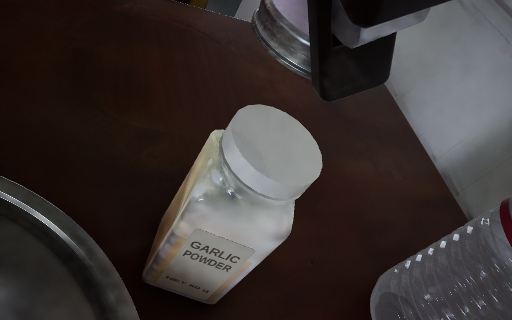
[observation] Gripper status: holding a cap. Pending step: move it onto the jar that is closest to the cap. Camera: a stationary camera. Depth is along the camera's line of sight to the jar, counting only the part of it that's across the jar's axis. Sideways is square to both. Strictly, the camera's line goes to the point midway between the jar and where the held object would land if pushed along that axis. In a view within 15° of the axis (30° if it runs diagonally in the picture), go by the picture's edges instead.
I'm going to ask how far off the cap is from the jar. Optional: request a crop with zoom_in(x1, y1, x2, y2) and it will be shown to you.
zoom_in(160, 0, 430, 270)
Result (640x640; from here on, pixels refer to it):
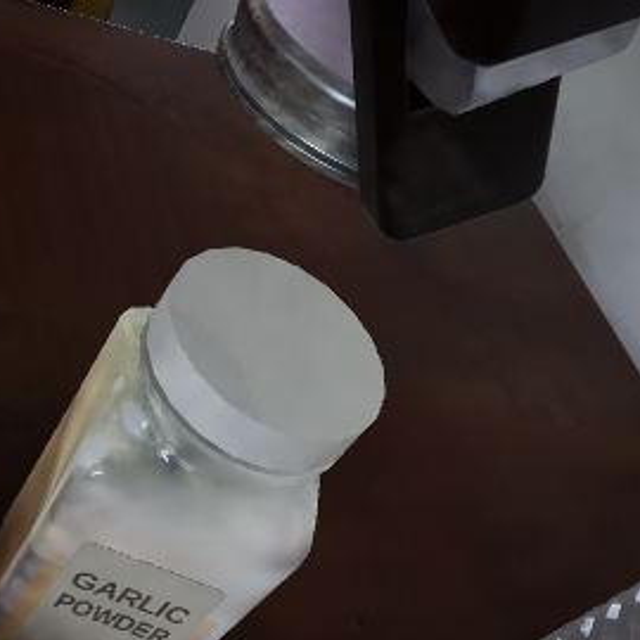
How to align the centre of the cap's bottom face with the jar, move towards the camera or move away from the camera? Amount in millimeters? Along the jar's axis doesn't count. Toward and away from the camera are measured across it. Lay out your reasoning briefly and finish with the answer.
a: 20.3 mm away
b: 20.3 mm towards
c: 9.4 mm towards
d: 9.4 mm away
Bottom at [363, 107], jar at [281, 338]
Gap along the axis ≈ 34.1 mm
Pushed straight on, it lands at [249, 270]
Its miss has a component of 35.2 px away from the camera
Scale that way ≈ 3.76 px/mm
Offset = 35.2 / 3.76 = 9.4 mm
Answer: c
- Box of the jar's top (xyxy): [168, 247, 385, 440]
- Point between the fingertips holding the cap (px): [376, 105]
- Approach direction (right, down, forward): [-0.45, 0.59, 0.67]
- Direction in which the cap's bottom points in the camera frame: [-0.35, 0.64, 0.68]
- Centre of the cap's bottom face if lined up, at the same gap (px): [407, 177]
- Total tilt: 6 deg
